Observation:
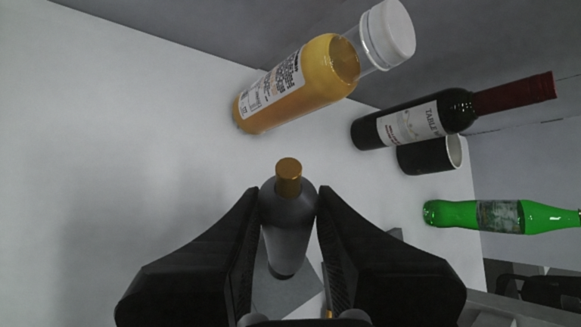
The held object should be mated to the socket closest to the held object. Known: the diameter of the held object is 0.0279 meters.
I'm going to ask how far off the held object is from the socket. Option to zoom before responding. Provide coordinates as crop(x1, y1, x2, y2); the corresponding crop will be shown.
crop(210, 190, 330, 310)
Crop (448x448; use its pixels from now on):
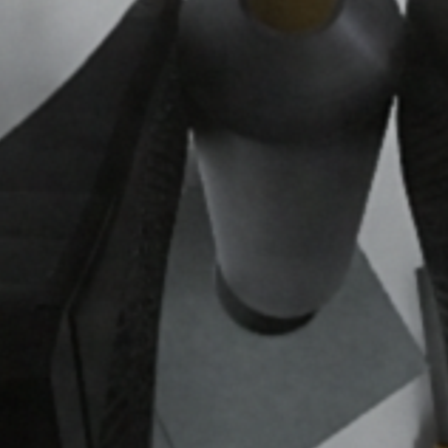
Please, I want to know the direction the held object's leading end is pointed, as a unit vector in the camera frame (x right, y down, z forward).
[-0.02, 0.58, 0.82]
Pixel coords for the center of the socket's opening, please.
(272, 270)
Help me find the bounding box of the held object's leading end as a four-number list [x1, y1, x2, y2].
[218, 181, 351, 318]
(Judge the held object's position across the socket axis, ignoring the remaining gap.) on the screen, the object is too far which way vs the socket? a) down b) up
b
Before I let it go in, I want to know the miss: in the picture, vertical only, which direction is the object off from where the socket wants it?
Up
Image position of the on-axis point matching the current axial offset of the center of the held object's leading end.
(277, 257)
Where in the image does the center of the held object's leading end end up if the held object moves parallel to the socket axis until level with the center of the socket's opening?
(279, 261)
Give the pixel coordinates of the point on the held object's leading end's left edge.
(218, 247)
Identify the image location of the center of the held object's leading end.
(285, 247)
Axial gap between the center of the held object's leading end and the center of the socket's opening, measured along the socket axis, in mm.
Hard to tell from nearly end-on: roughly 14 to 39 mm. A look from the side would help.
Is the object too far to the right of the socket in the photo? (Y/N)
Y
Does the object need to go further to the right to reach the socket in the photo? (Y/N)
N
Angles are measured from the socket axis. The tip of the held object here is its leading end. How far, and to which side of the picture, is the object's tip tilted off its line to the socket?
2° to the right
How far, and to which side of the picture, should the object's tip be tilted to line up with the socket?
2° to the left
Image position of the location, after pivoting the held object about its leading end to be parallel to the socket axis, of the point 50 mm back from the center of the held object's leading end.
(298, 215)
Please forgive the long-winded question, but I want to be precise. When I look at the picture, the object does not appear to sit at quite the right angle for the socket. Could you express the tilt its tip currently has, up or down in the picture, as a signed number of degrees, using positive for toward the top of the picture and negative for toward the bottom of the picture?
-9°
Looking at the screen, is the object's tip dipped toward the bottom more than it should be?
Yes
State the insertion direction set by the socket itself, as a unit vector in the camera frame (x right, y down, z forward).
[-0.06, 0.45, 0.89]
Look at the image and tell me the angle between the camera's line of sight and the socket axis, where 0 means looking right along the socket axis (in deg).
4°
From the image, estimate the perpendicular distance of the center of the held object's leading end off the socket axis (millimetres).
2.6 mm
